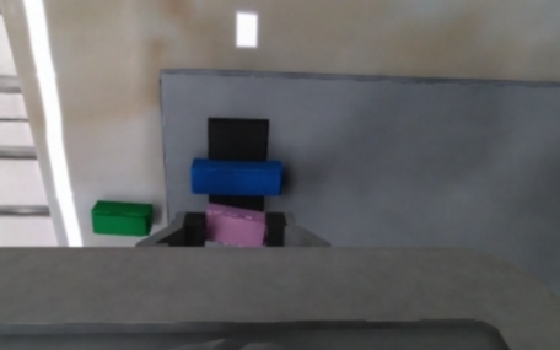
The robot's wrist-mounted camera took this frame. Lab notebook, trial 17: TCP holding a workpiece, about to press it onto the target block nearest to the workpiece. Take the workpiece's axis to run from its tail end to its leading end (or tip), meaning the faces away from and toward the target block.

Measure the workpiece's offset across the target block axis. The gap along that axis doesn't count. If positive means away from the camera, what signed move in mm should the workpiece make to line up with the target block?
-21.4 mm
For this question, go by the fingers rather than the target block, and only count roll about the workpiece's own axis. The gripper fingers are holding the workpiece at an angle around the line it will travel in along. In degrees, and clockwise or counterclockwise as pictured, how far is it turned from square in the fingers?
10 degrees, clockwise
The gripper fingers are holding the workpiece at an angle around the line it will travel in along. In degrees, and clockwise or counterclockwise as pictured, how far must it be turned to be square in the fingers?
10 degrees, counterclockwise
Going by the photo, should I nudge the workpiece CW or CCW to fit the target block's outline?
Nudge it 9° CCW.
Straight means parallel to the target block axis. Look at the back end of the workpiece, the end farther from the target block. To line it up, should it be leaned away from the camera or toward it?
Away
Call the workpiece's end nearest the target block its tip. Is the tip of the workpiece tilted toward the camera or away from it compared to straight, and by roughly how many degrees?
Away from the camera, 20°
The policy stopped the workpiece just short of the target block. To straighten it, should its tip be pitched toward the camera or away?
Its tip should be pitched toward the camera.
